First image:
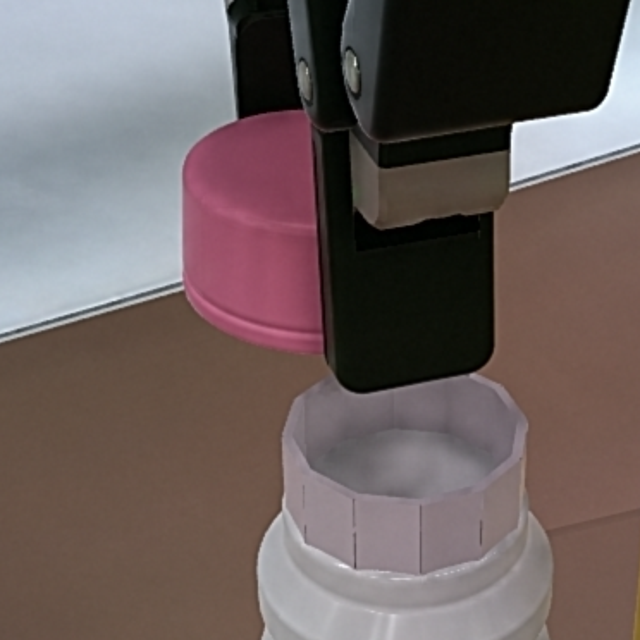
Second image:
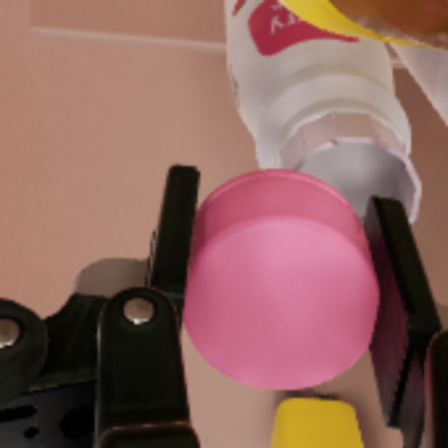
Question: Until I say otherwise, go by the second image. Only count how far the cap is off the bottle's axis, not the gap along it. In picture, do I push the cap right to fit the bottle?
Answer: Yes
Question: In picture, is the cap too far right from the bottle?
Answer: No
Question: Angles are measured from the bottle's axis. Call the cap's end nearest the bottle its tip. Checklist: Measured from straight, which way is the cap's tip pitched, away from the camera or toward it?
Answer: The tip is pitched 4° away from the camera.
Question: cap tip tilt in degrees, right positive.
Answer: 2
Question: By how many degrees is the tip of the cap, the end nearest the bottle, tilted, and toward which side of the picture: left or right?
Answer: 2° to the right
